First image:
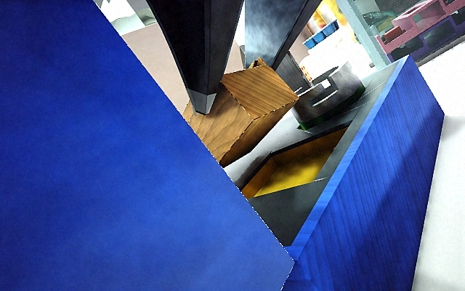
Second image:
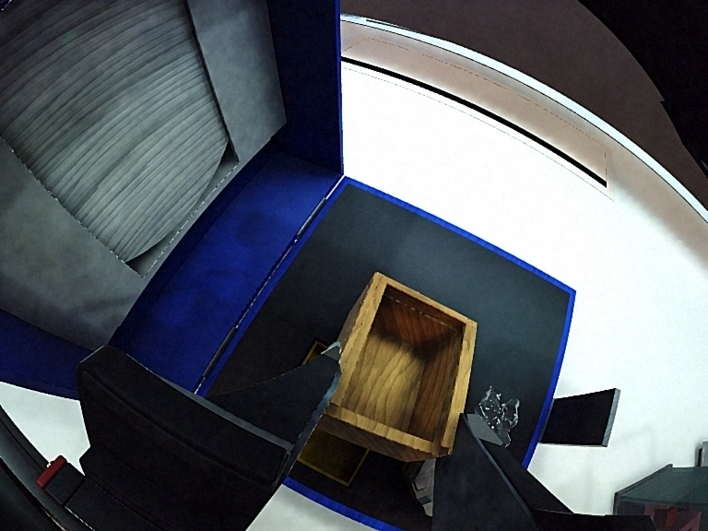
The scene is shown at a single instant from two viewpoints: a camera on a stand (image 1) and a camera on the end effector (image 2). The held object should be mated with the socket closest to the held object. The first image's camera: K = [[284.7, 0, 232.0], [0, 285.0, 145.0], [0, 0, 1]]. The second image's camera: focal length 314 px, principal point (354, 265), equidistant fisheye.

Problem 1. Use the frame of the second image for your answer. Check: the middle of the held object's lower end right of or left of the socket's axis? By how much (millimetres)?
right, 19.3 mm
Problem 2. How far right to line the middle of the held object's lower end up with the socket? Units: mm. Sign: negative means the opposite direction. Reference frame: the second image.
-19.3
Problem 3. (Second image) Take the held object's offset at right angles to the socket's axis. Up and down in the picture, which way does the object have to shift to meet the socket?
Down
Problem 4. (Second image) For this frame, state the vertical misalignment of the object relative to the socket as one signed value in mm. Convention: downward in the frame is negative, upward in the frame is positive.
+12.8 mm
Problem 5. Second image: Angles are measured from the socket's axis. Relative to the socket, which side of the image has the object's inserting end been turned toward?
Left
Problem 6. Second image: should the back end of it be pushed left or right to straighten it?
left
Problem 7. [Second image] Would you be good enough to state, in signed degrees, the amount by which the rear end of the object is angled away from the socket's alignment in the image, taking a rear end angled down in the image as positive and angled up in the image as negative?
-11°
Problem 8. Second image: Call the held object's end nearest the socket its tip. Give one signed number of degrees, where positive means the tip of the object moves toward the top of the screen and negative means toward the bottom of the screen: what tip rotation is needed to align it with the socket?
11
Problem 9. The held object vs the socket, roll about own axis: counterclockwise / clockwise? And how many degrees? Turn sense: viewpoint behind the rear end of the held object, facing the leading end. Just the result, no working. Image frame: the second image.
counterclockwise, 6°
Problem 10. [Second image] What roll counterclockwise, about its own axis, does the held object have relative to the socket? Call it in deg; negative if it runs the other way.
6
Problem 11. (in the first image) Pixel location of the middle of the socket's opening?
(285, 163)
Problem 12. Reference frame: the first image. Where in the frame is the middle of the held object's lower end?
(251, 139)
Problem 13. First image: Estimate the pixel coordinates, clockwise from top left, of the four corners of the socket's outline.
(269, 153), (352, 119), (312, 181), (222, 204)
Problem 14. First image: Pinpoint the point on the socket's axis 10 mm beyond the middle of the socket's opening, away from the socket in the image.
(273, 147)
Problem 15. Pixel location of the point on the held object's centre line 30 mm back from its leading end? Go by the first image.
(219, 101)
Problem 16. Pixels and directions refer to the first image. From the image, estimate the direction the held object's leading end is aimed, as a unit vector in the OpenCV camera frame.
[0.63, 0.75, -0.20]
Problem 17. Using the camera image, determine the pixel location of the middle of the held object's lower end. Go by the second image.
(376, 385)
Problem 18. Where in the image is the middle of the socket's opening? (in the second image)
(331, 414)
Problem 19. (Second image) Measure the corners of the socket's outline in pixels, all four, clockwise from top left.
(315, 337), (406, 384), (349, 490), (255, 437)
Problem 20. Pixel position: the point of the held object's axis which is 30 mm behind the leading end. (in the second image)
(408, 362)
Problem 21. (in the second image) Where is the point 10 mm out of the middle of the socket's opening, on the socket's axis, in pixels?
(330, 414)
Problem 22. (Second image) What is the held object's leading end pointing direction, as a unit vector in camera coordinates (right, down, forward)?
[-0.31, 0.57, 0.76]
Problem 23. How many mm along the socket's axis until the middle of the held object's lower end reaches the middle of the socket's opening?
16.1 mm
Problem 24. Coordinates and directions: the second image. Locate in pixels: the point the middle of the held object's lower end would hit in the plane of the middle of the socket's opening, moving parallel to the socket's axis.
(372, 387)
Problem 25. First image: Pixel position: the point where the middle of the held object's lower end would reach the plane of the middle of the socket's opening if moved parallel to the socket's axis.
(267, 162)
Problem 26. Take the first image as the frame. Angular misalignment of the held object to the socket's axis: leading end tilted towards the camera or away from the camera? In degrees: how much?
towards, 18°
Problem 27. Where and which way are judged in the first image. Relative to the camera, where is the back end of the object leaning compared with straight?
Away from the camera
